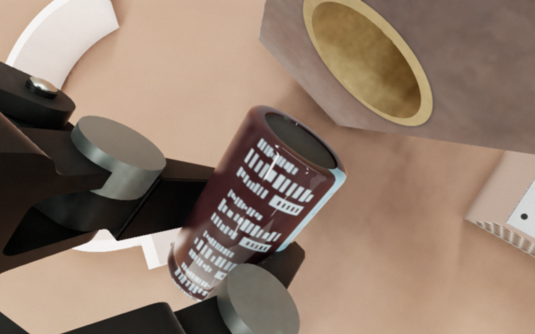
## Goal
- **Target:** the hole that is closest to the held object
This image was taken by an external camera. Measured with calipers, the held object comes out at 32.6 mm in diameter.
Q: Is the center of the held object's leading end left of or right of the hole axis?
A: right

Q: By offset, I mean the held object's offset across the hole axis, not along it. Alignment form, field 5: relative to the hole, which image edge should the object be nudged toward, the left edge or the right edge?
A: Left edge

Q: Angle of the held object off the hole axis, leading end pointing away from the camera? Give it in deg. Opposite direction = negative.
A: -19.9

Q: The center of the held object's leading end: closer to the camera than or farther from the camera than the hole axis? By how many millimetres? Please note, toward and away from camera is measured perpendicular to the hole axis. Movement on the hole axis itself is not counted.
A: 3 mm closer
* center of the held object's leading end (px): [303, 139]
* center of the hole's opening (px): [362, 68]
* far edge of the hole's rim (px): [347, 86]
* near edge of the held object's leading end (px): [292, 156]
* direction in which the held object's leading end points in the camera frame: [0.57, -0.70, -0.44]
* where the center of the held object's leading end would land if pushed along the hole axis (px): [367, 67]
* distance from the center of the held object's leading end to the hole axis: 3 mm
